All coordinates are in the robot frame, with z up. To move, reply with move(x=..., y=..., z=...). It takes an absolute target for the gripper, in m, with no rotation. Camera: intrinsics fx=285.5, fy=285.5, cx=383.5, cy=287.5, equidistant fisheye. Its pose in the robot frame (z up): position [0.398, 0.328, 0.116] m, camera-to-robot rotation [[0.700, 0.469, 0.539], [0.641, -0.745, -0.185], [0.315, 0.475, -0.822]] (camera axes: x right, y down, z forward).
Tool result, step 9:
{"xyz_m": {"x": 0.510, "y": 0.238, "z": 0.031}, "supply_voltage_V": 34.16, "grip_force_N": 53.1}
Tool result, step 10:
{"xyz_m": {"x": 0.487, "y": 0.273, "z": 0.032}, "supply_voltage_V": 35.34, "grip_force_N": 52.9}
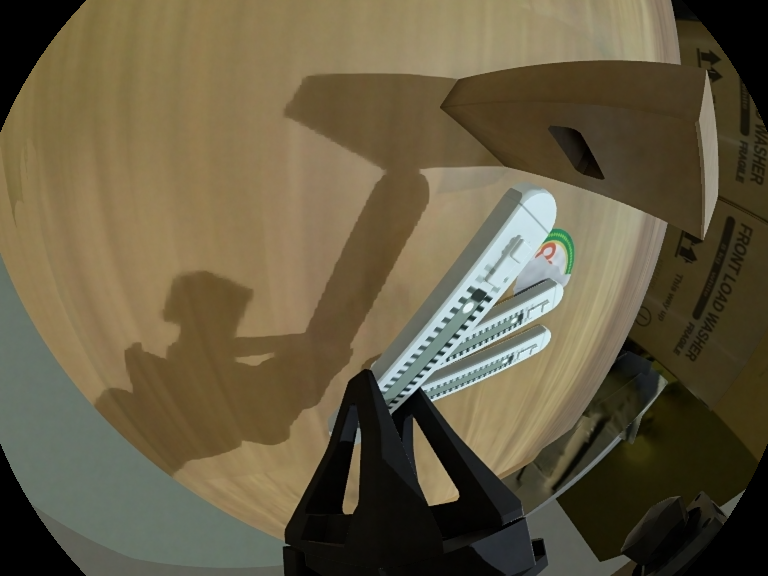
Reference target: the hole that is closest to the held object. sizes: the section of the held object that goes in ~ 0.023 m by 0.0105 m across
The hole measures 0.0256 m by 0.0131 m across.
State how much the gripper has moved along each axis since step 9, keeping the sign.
{"x": -0.023, "y": 0.035, "z": 0.001}

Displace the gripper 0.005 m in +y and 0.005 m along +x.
move(x=0.492, y=0.278, z=0.032)
